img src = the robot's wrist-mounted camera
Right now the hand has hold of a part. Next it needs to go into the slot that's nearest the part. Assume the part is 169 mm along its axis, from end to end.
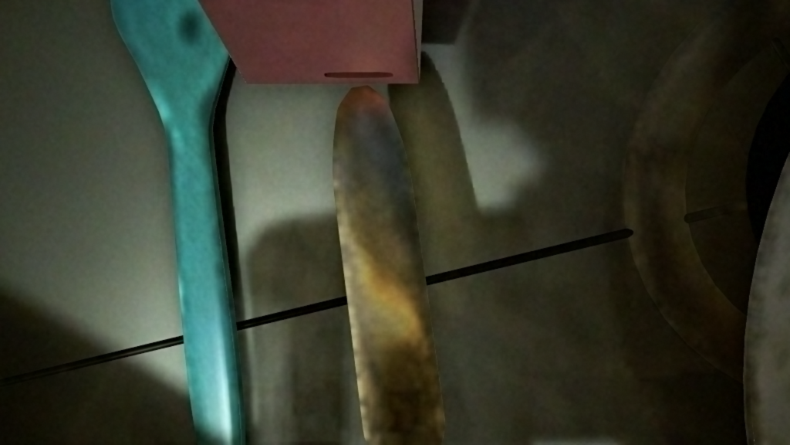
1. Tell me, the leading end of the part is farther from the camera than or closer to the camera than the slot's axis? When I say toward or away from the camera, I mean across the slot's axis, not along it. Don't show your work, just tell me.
farther
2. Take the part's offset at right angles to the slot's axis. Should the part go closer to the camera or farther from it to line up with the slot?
Closer
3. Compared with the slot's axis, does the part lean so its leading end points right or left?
left
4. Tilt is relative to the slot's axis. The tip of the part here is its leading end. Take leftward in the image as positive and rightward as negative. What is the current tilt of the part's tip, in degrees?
11°
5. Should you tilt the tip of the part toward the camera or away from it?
away
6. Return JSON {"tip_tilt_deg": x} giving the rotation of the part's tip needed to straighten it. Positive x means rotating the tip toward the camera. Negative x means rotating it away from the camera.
{"tip_tilt_deg": -11}
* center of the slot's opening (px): [358, 74]
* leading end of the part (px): [360, 86]
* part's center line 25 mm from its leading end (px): [372, 192]
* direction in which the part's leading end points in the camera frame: [-0.12, -0.99, 0.12]
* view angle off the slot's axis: 58°
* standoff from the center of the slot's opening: 1 mm
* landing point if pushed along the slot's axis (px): [360, 82]
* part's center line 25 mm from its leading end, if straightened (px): [352, 186]
